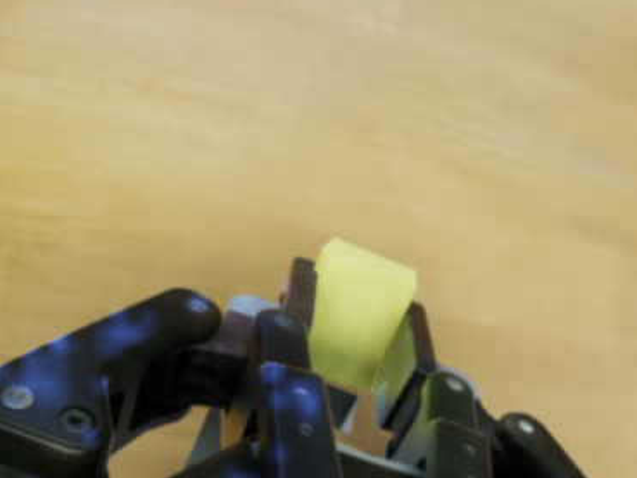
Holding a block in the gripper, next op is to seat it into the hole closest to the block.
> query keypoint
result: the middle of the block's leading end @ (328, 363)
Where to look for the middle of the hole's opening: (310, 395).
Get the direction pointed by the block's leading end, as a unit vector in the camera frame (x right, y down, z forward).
[-0.39, 0.87, 0.32]
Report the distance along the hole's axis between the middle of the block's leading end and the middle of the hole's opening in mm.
11.0 mm
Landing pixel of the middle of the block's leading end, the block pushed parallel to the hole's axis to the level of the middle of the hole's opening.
(312, 394)
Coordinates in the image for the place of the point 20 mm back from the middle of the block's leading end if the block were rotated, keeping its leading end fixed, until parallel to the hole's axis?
(358, 305)
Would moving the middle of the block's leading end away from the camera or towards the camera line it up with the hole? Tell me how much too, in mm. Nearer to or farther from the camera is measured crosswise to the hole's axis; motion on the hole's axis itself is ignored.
1.6 mm towards
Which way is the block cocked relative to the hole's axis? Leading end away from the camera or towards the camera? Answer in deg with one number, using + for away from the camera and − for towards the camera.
-1
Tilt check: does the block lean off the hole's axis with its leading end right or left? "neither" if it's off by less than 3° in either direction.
right
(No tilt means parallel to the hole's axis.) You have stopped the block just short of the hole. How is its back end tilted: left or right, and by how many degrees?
Left, 4°
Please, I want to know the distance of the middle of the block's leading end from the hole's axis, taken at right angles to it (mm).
1.6
